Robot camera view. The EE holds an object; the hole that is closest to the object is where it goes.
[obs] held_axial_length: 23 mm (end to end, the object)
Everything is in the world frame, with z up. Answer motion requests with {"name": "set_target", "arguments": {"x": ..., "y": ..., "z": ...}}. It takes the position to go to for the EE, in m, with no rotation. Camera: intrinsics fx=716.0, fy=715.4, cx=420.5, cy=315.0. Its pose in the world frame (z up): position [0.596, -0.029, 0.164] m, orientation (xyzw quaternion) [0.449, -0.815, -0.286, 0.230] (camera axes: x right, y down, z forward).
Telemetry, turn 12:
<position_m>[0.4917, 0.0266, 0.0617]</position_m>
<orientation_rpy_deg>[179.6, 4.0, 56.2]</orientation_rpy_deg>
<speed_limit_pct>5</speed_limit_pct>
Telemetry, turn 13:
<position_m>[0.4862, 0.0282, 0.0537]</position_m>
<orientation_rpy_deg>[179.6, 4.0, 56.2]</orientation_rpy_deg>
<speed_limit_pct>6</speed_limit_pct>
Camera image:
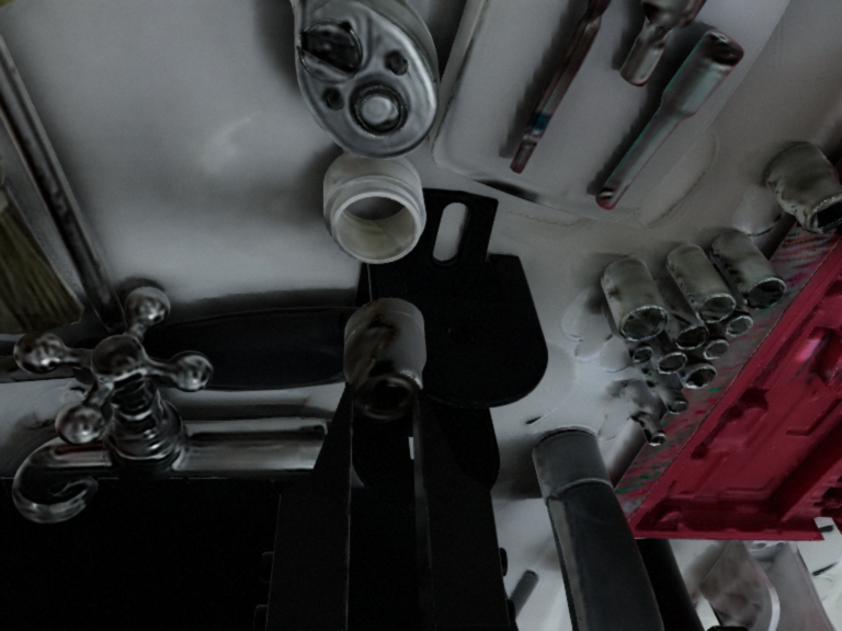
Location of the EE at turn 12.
[0.4917, 0.0266, 0.0617]
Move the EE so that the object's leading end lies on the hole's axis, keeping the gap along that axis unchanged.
{"name": "set_target", "arguments": {"x": 0.4942, "y": 0.0230, "z": 0.0537}}
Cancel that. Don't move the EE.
{"name": "set_target", "arguments": {"x": 0.4862, "y": 0.0282, "z": 0.0537}}
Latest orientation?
[179.6, 4.0, 56.2]
